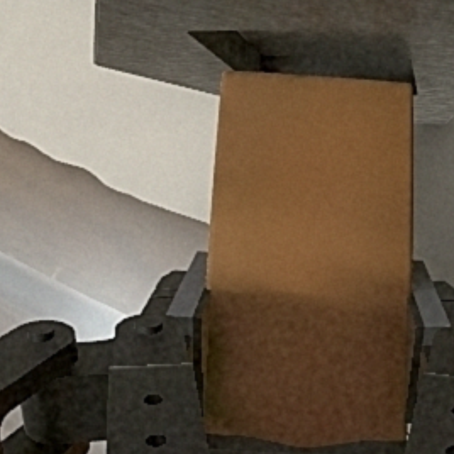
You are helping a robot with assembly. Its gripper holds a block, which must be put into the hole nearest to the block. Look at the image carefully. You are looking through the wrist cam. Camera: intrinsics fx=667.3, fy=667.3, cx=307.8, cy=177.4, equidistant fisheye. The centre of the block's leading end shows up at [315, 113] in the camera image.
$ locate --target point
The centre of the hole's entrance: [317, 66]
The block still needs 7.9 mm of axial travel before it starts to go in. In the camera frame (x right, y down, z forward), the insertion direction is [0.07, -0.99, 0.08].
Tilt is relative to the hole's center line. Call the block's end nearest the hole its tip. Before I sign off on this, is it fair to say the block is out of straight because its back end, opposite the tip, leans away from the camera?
No

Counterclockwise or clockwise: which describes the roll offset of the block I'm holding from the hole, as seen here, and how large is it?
Clockwise, 11.3°.

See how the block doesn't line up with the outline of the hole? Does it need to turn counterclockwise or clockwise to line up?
counterclockwise

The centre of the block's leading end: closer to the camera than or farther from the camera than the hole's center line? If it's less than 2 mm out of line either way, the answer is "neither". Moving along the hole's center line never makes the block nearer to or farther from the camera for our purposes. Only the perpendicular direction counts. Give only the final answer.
farther

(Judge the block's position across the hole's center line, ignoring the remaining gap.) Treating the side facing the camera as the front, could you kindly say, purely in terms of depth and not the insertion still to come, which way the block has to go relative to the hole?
Toward the front
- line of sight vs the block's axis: 70.6°
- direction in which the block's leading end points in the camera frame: [0.07, -0.97, 0.24]
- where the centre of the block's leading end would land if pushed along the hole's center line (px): [317, 83]
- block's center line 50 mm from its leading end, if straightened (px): [300, 312]
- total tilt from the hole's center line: 9.3°
